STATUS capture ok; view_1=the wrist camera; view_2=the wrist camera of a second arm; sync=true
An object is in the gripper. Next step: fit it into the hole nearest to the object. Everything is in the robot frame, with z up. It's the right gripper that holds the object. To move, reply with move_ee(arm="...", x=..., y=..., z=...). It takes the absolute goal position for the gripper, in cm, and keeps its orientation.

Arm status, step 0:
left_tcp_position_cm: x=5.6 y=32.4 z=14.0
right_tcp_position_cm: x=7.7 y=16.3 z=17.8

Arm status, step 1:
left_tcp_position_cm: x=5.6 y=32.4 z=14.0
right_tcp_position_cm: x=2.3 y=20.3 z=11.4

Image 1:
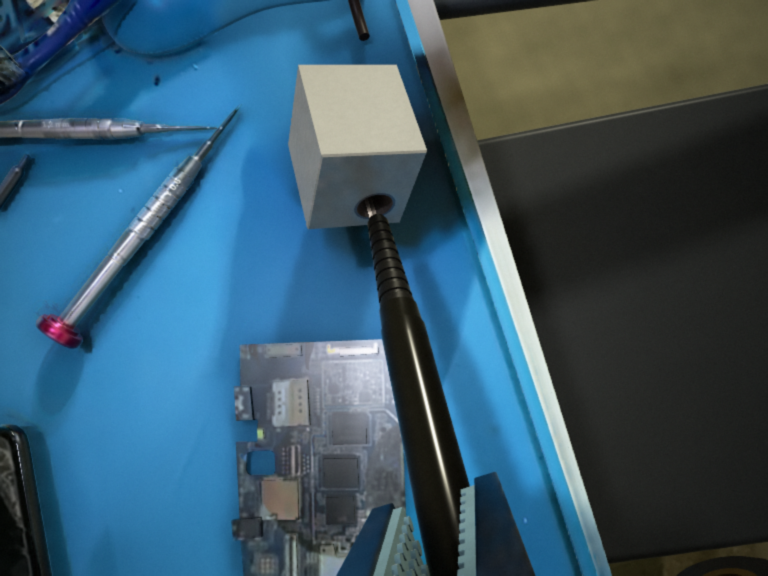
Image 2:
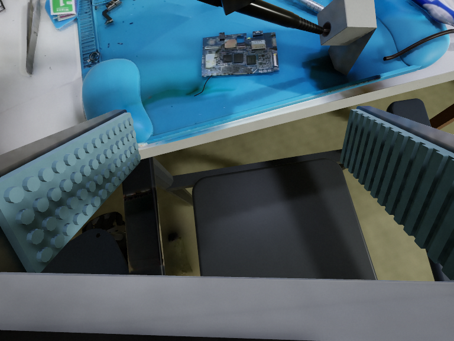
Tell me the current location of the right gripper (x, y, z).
x=2.3 y=20.3 z=11.4
